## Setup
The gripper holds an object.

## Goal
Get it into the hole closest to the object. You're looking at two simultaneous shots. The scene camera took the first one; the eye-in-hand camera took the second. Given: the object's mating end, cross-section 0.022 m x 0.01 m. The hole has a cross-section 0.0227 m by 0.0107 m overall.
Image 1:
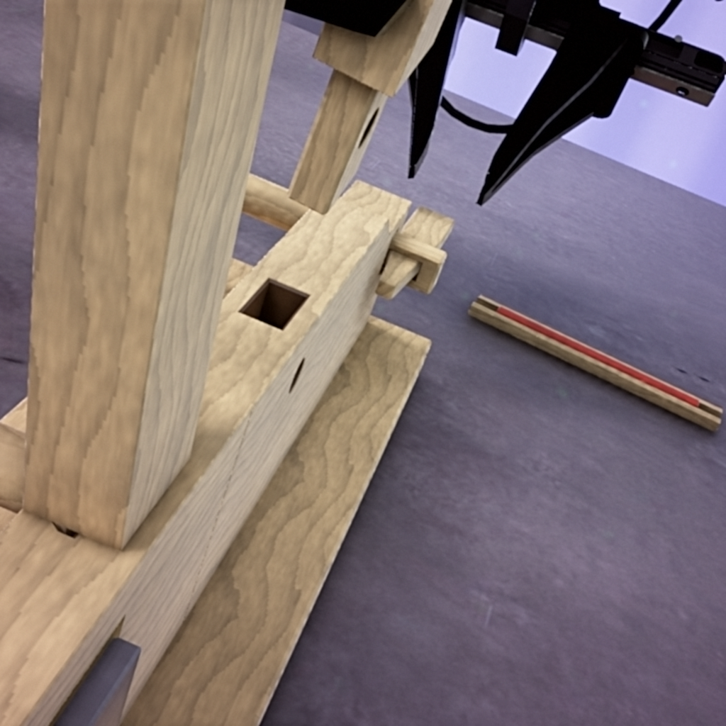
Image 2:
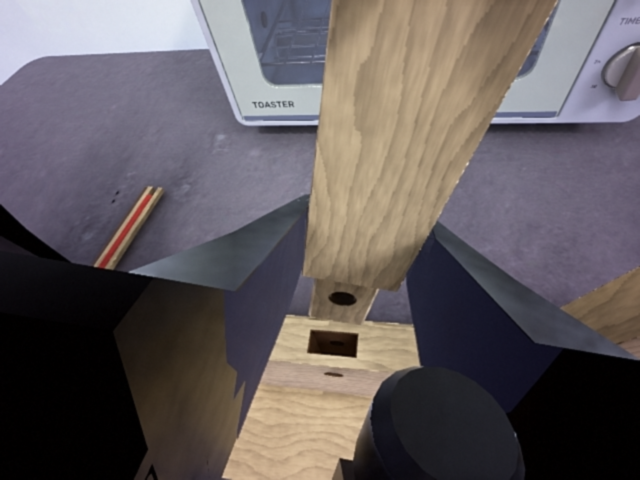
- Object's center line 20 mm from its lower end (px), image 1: [349, 114]
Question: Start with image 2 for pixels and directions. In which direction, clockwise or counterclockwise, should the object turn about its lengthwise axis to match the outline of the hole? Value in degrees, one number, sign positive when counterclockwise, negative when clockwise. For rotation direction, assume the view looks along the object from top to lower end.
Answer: 0
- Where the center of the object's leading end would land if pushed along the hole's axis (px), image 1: [279, 314]
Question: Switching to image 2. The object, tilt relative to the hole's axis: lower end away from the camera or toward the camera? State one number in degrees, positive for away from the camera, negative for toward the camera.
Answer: -1
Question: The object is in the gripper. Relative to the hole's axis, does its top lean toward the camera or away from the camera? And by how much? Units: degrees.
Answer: 1 degree away
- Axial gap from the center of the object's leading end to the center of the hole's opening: 34.7 mm
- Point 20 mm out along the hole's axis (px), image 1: [298, 231]
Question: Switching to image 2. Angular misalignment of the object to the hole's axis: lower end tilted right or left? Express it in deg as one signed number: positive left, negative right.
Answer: 14
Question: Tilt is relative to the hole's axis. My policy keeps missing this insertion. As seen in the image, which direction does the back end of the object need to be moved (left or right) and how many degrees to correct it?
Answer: Left, 14 degrees
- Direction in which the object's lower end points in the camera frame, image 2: [-0.10, 0.61, 0.79]
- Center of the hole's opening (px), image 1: [275, 302]
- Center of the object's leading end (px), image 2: [336, 310]
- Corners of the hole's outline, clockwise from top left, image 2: [311, 329], [357, 333], [355, 357], [307, 352]
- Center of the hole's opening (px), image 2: [332, 343]
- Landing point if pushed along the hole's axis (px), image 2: [343, 338]
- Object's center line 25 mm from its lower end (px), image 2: [346, 278]
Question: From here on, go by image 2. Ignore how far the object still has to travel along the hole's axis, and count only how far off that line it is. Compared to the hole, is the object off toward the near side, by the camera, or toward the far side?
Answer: Toward the far side, 0.8 mm.
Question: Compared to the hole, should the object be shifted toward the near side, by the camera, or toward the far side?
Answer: Toward the near side, 0.8 mm.
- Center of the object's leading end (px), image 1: [321, 186]
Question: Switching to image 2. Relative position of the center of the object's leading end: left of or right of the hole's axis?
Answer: Right
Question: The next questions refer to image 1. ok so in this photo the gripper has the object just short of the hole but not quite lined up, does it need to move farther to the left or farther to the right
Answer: farther to the left
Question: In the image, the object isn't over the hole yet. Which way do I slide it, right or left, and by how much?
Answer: Left, 1.8 mm
